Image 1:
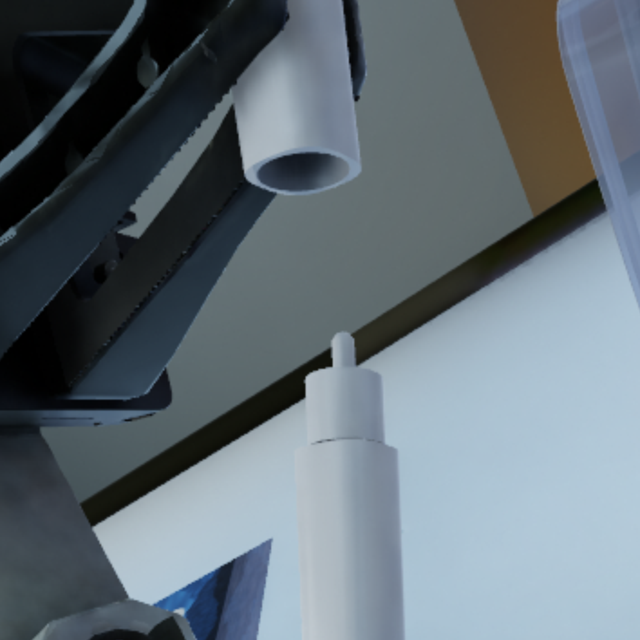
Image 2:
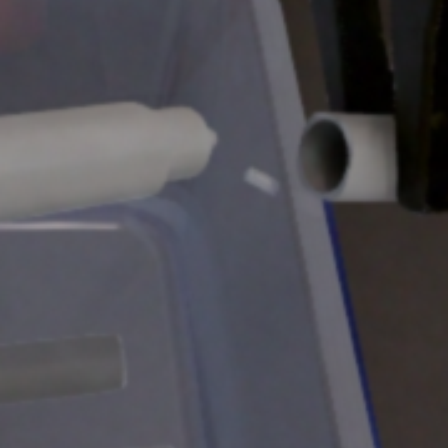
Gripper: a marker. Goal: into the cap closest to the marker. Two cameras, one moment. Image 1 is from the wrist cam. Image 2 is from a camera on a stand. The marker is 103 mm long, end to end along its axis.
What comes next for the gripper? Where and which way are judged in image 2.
Tilt the marker's rear end 7 degrees toward the top of the picture and 12 degrees away from the viewer, pivoting on its leading end. Move the marker 2.3 mm toward the bottom of the picture and 4.5 mm toward the viewer. Then slide it straight in.
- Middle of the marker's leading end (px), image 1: [342, 332]
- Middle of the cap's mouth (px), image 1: [303, 172]
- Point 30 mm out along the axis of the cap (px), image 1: [338, 432]
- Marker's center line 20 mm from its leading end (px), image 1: [348, 484]
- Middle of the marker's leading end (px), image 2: [213, 137]
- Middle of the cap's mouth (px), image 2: [324, 156]
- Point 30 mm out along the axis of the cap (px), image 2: [158, 152]
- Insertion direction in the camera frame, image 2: [0.79, 0.01, 0.61]
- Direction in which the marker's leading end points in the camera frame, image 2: [0.65, -0.11, 0.75]
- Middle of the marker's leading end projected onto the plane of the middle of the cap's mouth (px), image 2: [306, 140]
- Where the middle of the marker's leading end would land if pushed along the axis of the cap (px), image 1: [324, 185]
